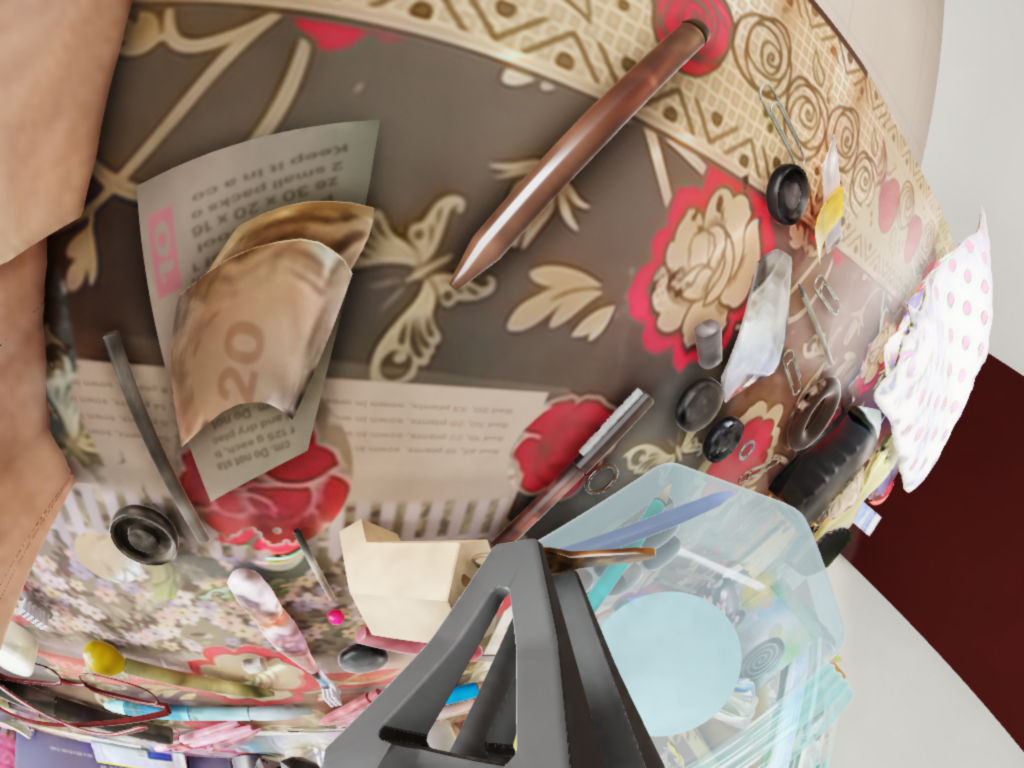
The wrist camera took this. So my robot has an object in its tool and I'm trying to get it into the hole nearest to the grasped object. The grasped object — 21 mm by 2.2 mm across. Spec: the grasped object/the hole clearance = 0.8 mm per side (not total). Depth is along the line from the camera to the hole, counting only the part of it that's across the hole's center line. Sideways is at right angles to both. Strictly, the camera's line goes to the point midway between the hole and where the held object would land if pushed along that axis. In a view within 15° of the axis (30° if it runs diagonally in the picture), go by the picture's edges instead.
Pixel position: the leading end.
(473, 563)
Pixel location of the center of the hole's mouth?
(478, 591)
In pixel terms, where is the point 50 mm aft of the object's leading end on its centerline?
(636, 554)
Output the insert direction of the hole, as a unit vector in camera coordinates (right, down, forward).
[-0.92, 0.18, 0.35]
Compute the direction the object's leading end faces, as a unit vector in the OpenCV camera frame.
[-0.92, 0.18, 0.35]
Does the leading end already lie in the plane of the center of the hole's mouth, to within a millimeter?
yes
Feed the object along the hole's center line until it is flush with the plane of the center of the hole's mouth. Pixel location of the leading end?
(473, 563)
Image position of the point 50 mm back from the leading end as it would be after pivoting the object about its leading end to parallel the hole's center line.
(636, 555)
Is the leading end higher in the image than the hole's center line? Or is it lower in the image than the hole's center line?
higher
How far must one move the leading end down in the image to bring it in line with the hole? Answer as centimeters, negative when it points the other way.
0.87
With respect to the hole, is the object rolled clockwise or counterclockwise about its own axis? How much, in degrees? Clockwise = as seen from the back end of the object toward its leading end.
counterclockwise, 2°
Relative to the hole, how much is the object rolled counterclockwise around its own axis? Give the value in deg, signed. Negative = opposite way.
2
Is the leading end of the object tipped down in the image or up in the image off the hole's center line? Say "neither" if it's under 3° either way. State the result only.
neither
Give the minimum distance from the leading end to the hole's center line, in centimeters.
0.93 cm
